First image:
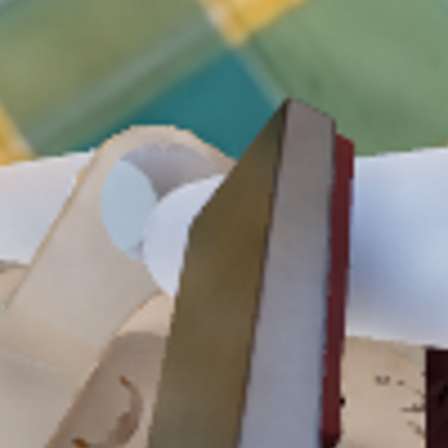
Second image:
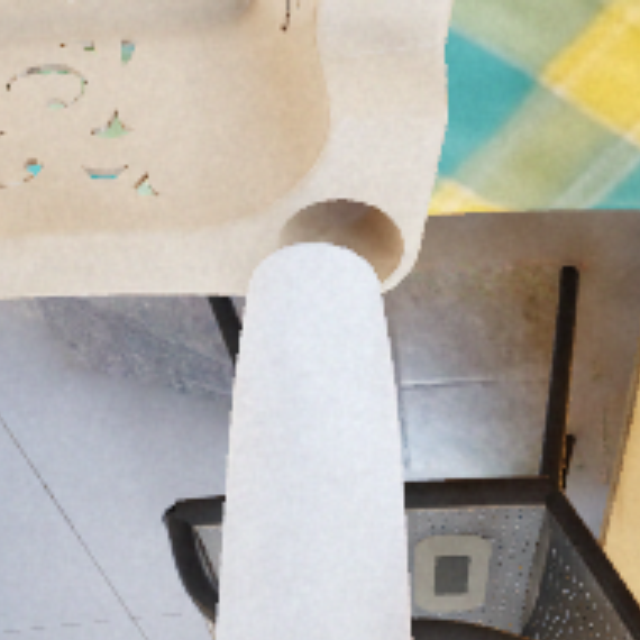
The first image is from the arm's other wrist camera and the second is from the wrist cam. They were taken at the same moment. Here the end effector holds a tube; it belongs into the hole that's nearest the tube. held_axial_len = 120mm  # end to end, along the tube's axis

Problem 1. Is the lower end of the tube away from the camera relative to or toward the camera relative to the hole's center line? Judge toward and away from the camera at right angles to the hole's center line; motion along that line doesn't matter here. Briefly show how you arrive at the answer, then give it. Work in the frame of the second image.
The second image: leading end at (314, 290), hole at (340, 248)
The first image: leading end at (203, 244), hole at (163, 204)
Let g be the gap along the axis, d the offset away from the second image's camera, and s the offset to the right in the second image
s ≈ -3.3 mm
In the second image it looks 5.1 mm out along the axis: 0.61 g + 0.79 d + 0.02 s = 5.1
In the first image it looks 5.1 mm across the axis (down is positive): -0.9 d - 0.44 s = 5.1
Solving: g = 13.7 mm, d = -4.1 mm
So: toward
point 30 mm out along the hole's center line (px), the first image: (230, 201)
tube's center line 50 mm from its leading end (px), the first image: (344, 247)
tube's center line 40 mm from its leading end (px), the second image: (314, 573)
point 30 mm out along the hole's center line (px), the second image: (346, 412)
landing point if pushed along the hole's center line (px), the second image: (313, 224)
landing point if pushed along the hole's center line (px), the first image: (174, 243)
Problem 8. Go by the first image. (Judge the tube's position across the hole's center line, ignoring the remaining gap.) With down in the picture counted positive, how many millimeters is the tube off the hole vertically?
5.0 mm
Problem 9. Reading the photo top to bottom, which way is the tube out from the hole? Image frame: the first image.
Toward the bottom
